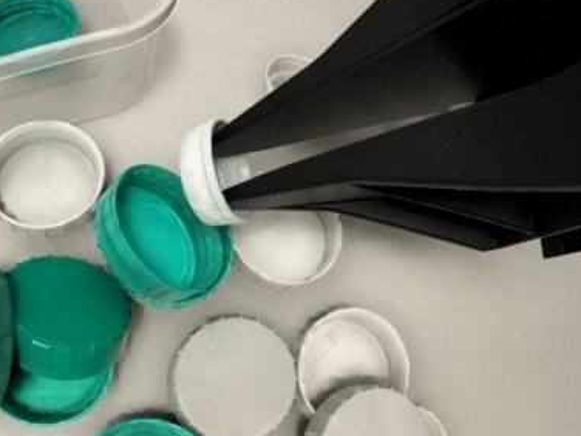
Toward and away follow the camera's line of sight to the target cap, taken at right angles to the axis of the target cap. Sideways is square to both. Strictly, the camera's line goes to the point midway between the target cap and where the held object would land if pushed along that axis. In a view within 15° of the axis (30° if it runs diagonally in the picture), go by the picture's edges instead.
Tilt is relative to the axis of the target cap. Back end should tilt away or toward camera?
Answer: toward

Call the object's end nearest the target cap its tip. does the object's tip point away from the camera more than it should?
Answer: no

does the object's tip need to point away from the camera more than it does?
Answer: yes

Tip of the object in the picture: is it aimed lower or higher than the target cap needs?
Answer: higher

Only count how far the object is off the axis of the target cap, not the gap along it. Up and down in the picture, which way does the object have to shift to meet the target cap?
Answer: Down
